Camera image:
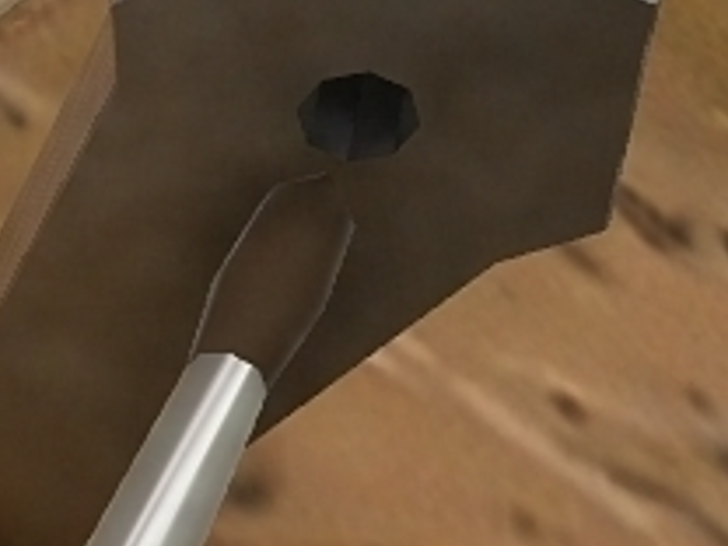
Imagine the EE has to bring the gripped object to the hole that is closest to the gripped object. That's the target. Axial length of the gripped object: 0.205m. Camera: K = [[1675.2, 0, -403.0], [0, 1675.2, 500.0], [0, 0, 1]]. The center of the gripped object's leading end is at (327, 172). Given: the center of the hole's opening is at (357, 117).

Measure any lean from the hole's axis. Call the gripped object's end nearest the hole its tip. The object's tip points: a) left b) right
b

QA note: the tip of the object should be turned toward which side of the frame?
Left

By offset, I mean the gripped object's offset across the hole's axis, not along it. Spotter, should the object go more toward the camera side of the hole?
Yes

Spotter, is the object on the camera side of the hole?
No
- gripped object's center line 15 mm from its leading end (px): (244, 342)
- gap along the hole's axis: 3 mm
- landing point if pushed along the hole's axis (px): (333, 143)
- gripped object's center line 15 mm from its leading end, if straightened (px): (289, 349)
